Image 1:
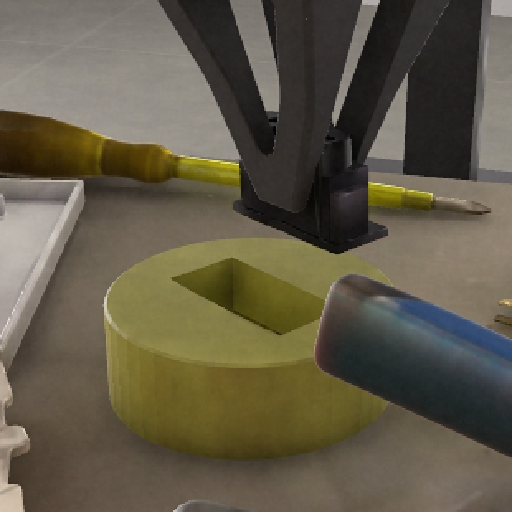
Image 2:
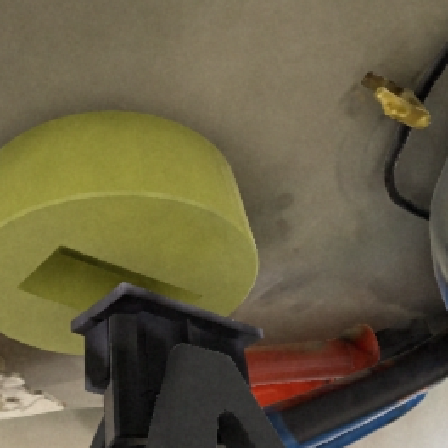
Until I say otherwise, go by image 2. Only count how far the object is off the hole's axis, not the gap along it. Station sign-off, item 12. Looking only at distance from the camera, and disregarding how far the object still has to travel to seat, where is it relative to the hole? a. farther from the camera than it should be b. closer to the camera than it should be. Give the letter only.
b
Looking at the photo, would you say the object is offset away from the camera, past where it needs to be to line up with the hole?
No
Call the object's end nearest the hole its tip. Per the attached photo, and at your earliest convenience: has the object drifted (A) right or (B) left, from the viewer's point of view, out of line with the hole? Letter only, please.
A
